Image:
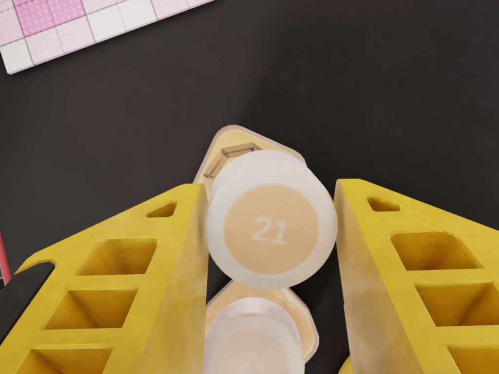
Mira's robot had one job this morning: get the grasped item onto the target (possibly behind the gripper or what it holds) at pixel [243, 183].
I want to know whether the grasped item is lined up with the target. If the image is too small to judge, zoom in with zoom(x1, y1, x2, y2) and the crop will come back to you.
zoom(110, 80, 340, 310)
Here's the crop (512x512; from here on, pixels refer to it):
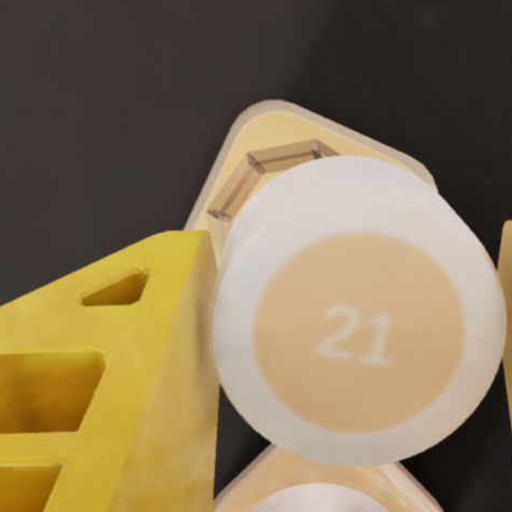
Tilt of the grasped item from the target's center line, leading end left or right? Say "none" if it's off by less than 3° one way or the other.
left
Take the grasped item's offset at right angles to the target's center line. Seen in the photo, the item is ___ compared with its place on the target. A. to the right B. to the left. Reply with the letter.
A
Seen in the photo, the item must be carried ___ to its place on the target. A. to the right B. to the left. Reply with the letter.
B
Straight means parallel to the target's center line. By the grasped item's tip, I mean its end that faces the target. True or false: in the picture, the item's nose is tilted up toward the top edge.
True
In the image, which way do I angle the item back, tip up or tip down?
Tip down
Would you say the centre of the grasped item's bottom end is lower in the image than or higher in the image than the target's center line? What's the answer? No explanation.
lower
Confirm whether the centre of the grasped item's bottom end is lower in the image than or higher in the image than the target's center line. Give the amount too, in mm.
lower, 6 mm
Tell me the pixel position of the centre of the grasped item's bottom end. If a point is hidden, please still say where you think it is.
[345, 279]
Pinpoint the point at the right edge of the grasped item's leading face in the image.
[470, 276]
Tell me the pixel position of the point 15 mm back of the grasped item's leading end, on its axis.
[356, 321]
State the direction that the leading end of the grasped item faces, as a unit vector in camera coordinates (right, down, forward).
[-0.03, -0.23, 0.97]
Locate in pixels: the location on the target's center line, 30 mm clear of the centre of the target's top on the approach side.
[277, 217]
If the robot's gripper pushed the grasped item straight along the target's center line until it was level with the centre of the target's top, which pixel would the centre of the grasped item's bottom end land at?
[346, 278]
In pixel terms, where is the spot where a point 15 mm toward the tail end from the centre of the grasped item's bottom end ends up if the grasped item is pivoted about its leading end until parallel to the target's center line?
[344, 281]
